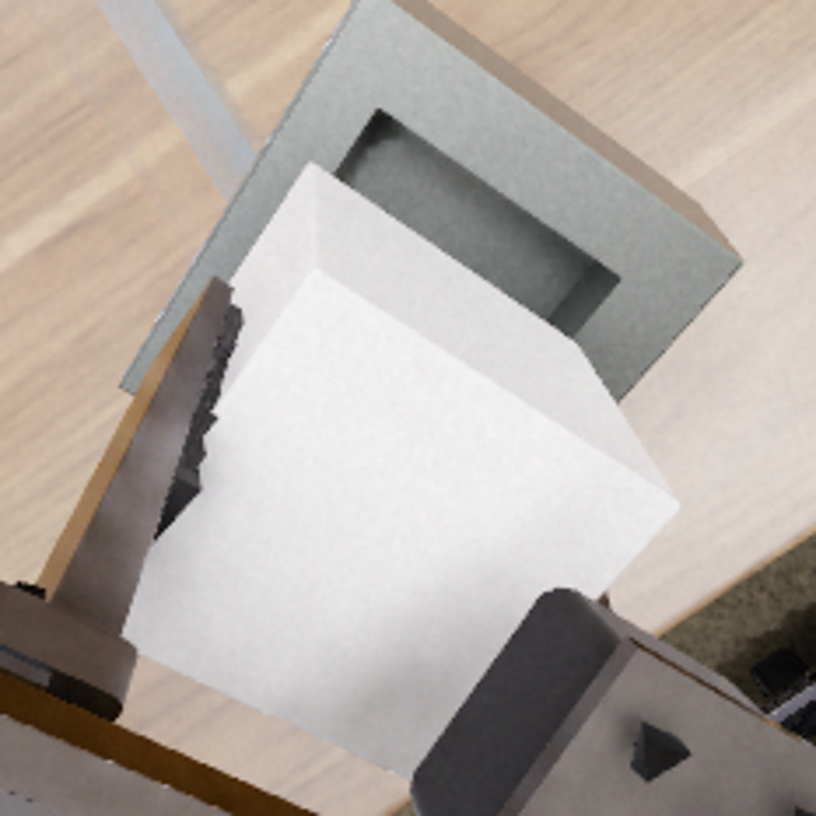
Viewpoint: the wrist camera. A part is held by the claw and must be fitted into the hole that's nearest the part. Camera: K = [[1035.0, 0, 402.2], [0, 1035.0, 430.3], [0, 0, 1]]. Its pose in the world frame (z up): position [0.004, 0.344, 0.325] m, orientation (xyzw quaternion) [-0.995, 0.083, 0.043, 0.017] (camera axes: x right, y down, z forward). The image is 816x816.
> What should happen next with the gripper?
Swing the part's back end 6 degrees left and 3 degrees away from the camera, pivoting on its leading end. Move the part 12 mm right and 4 mm toward the camera. Then slide it straight in.
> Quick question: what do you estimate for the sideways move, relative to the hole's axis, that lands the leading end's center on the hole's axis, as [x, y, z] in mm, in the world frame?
[12.7, 0.3, 0.6]
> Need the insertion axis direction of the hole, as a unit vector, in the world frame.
[0.03, 0.51, -0.86]
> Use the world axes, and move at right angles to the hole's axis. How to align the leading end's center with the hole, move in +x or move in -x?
+x
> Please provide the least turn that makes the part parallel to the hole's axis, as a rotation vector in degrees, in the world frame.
[2, -6, -3]
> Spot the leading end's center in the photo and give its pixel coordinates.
(356, 385)
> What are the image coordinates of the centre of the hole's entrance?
(417, 312)
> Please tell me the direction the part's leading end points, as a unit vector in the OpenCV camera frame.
[-0.09, -0.44, 0.89]
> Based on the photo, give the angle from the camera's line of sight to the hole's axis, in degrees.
23
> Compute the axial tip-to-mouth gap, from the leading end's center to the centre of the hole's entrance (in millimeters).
32
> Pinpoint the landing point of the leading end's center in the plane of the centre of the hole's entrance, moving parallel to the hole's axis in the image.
(364, 324)
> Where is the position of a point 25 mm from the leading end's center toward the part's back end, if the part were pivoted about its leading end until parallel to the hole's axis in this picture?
(347, 447)
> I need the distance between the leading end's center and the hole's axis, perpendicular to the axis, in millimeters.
13
